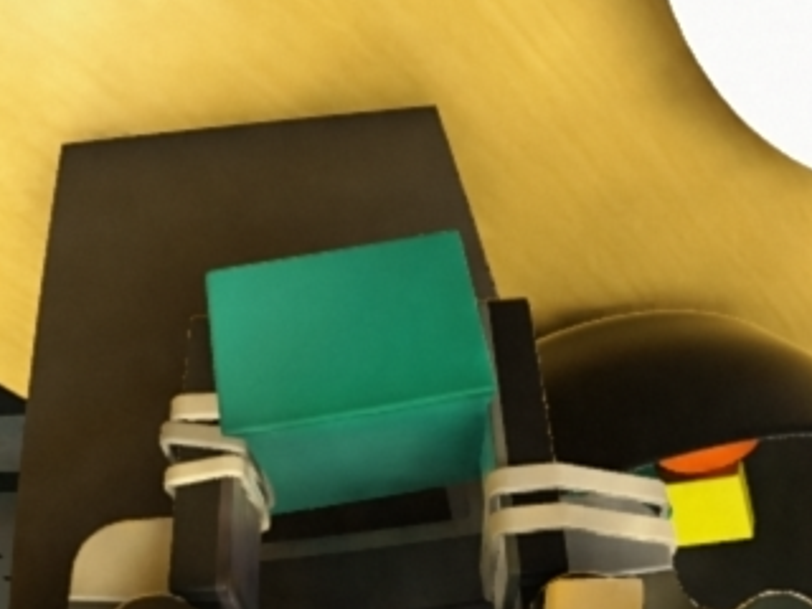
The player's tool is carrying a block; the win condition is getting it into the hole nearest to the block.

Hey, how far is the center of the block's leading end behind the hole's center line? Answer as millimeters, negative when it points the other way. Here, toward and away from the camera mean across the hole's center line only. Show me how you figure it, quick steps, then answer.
Leading end at (362, 428), hole at (351, 467)
Gap along the axis ≈ 6.9 mm
Pushed straight in, it lands at (363, 454)
Its miss has a component of 12.5 px away from the viewer
Scale that way ≈ 5.39 px/mm
Offset = 12.5 / 5.39 = 2.3 mm
Answer: 2.3

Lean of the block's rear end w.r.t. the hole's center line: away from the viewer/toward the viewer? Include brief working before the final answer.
If it were straight, the block would be seen about 35° from end-on
It's seen about 21° from end-on
Its rear end leans 35 - 21 = 14° toward the viewer, so its leading end points away from the viewer
Answer: Toward

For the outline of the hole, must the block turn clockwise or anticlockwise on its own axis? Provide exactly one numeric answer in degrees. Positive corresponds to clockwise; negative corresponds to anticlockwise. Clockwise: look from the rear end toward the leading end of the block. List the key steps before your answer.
Across its leading end, its midline runs from (256, 445) to (468, 409)
Matched to the hole, that would run from (255, 444) to (469, 410)
So it's rolled about 0°
Answer: 0

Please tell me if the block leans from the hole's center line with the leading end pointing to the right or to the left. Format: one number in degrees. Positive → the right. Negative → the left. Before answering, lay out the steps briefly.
Leading end at (362, 428)
30 mm back along its center line: (346, 343)
If it were straight, that would be at (358, 291)
The difference has a component of 14.2 px to the left
At about 8.07 px/mm, that's 14.2 / 8.07 = 1.8 mm
Its rear end leans asin(1.8 / 30) = 3° that way, so its leading end points to the right
Answer: 3

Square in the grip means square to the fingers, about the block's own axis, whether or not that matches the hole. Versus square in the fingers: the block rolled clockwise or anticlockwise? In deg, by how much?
6° anticlockwise

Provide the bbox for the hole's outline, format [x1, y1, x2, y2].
[239, 394, 472, 544]

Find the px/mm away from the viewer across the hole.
5.4

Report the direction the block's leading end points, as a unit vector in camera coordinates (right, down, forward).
[0.08, 0.55, 0.83]

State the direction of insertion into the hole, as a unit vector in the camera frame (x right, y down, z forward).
[0.03, 0.75, 0.66]

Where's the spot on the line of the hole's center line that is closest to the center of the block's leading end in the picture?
(349, 441)
